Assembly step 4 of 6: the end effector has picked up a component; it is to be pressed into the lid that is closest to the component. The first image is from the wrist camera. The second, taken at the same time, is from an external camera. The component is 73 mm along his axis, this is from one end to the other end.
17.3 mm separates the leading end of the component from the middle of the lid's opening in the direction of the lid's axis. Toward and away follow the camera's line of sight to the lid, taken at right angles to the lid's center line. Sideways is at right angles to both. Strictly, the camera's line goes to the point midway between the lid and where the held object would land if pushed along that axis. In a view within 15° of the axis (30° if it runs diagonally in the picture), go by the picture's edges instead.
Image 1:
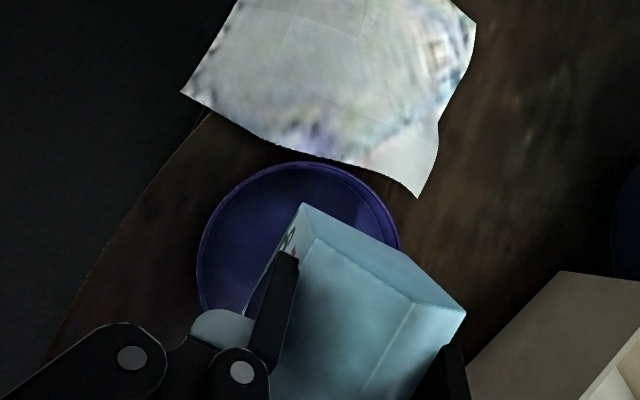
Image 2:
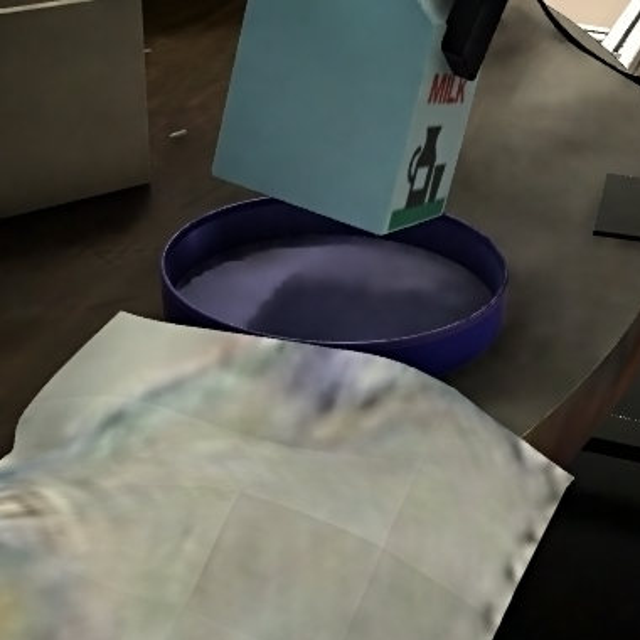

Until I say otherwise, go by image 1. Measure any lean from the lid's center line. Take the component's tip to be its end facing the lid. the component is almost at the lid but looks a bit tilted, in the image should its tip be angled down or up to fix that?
its tip should be angled down.

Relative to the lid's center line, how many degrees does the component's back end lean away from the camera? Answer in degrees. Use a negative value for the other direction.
-9

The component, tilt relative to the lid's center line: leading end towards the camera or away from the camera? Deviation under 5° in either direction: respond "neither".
Away

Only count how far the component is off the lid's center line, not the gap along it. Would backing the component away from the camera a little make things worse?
Yes

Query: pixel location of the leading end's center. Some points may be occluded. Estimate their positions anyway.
[325, 283]

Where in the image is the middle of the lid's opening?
[308, 267]

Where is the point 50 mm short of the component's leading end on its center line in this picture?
[341, 342]

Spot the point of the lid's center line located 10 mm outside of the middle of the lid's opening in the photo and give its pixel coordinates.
[315, 270]

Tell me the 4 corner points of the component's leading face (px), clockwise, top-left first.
[301, 200], [407, 255], [347, 360], [241, 311]

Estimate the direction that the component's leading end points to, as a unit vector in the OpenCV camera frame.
[-0.08, -0.15, 0.99]

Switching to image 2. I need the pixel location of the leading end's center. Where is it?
[332, 197]

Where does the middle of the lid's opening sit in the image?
[338, 261]

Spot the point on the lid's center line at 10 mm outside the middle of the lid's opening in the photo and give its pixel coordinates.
[338, 228]

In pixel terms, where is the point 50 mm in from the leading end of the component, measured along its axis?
[380, 17]

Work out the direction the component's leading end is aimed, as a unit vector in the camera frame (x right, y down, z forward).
[-0.31, 0.92, 0.25]

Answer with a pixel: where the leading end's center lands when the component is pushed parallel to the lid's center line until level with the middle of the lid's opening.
[331, 254]

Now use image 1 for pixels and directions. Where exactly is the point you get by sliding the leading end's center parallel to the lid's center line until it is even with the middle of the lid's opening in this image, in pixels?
[311, 277]
